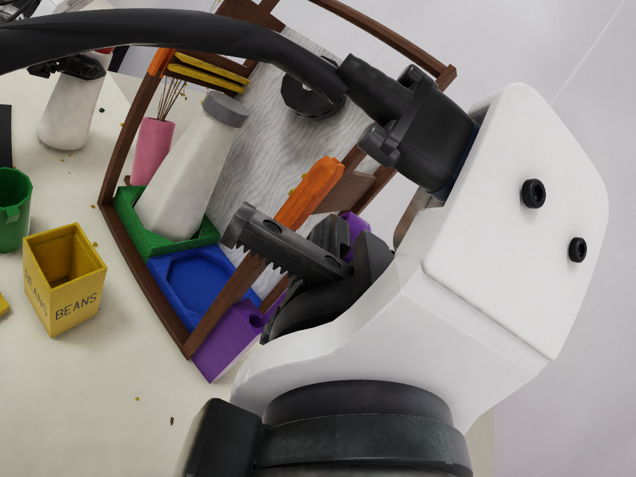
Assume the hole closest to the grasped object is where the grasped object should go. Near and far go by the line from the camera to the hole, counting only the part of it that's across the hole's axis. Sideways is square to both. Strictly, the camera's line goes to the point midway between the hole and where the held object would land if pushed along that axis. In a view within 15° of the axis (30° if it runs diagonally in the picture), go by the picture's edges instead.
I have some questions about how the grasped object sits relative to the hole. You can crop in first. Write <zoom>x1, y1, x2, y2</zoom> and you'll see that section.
<zoom>190, 270, 290, 370</zoom>
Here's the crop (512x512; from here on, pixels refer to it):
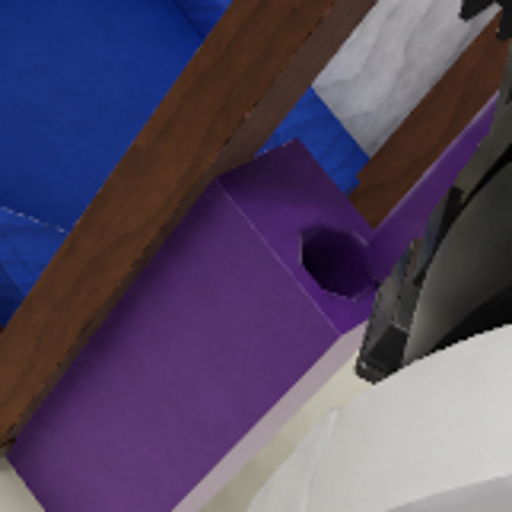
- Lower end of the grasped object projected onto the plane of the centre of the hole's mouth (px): (377, 275)
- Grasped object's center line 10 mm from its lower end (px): (414, 236)
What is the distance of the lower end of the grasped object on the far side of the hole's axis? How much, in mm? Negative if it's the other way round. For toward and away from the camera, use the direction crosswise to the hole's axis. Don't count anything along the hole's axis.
3
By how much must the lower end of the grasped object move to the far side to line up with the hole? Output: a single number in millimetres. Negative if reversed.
-3
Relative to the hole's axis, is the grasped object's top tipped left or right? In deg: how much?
0 degrees
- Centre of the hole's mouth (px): (339, 258)
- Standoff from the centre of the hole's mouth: 3 mm
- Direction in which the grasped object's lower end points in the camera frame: [-0.51, 0.61, 0.60]
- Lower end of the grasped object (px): (387, 265)
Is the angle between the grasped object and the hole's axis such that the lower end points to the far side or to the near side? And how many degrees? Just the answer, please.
13 degrees to the far side
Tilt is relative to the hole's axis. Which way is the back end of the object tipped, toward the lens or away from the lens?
Toward the lens
